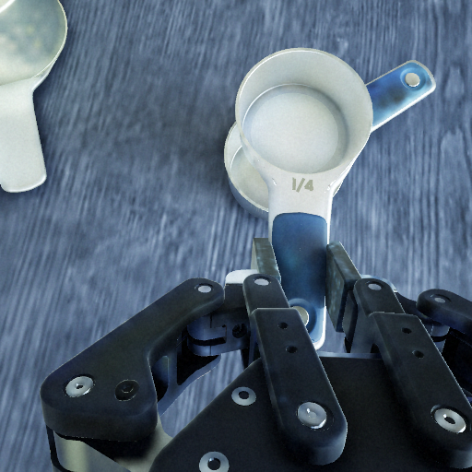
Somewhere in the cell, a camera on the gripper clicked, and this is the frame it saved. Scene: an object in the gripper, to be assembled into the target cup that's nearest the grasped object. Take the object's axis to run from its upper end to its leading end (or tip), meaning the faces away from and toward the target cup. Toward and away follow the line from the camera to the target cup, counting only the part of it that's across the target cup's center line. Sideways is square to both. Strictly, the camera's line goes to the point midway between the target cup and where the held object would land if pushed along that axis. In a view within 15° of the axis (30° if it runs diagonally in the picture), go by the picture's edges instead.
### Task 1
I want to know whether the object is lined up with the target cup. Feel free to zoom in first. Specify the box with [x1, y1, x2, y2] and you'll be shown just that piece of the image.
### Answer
[180, 0, 410, 230]
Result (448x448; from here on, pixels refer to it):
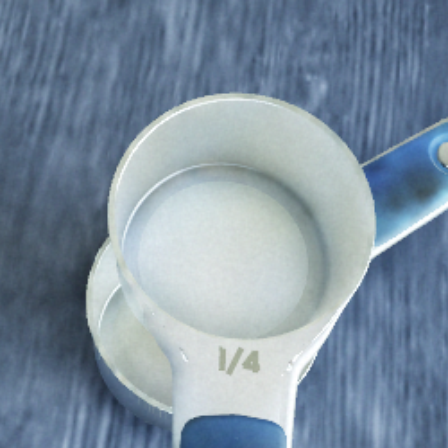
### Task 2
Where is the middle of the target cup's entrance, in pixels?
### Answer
(206, 304)
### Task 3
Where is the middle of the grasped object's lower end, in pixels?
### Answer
(222, 261)
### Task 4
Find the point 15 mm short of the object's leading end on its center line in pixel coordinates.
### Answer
(234, 235)
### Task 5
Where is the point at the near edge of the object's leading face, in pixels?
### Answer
(177, 354)
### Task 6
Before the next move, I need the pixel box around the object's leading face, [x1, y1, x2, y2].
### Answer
[116, 163, 328, 365]
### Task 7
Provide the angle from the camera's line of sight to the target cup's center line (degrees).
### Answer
28 deg
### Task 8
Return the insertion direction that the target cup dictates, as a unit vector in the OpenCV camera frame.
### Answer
[-0.09, 0.23, 0.97]
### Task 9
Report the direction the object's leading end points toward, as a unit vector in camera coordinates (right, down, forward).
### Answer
[-0.03, 0.16, 0.99]
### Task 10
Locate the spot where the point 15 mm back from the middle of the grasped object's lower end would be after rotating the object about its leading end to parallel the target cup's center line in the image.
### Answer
(237, 231)
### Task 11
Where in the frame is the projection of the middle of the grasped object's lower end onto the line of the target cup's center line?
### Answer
(219, 279)
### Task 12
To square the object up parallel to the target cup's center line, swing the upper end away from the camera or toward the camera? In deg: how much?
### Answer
away, 5 deg
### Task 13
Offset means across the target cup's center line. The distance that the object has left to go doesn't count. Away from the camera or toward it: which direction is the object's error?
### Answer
Away from the camera.
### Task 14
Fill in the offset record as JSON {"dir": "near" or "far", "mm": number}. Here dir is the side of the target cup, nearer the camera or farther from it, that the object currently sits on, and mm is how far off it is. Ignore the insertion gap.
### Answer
{"dir": "far", "mm": 5}
